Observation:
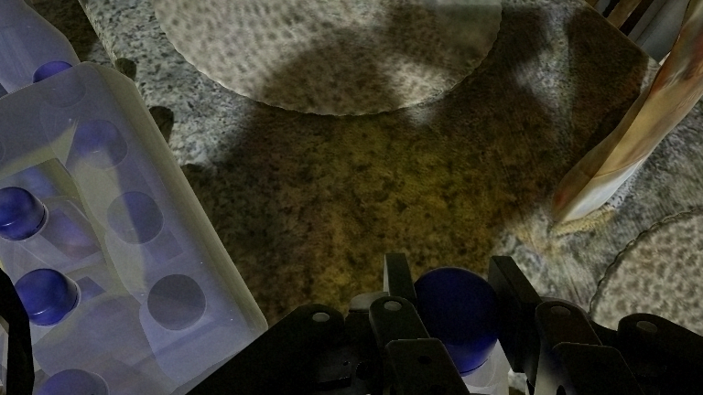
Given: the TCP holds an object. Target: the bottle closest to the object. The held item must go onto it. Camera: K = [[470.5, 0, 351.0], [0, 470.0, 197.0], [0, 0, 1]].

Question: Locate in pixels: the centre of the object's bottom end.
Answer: (446, 332)

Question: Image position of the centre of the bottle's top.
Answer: (476, 347)

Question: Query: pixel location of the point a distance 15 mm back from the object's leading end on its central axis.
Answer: (453, 311)

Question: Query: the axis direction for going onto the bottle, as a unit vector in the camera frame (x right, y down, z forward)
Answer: [-0.09, 0.48, 0.87]

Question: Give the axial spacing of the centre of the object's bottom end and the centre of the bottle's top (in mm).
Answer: 5

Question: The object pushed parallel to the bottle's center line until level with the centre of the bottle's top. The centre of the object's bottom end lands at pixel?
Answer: (443, 336)

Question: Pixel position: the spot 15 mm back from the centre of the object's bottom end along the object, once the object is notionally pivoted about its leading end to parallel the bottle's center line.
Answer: (459, 322)

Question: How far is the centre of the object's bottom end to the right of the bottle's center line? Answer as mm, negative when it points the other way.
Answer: -12

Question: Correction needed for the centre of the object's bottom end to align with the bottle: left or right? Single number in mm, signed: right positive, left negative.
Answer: +12

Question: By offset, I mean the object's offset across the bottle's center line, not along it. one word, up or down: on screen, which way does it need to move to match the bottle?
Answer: down

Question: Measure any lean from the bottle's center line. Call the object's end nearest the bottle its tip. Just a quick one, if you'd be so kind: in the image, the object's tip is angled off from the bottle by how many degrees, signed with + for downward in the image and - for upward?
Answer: +13°

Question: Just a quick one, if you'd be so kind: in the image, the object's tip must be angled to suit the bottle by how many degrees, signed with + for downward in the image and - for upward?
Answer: -13°

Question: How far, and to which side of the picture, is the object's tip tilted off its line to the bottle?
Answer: 6° to the right

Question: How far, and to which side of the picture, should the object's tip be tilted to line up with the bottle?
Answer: 6° to the left

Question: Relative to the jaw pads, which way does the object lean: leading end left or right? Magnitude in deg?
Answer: 1 degree right
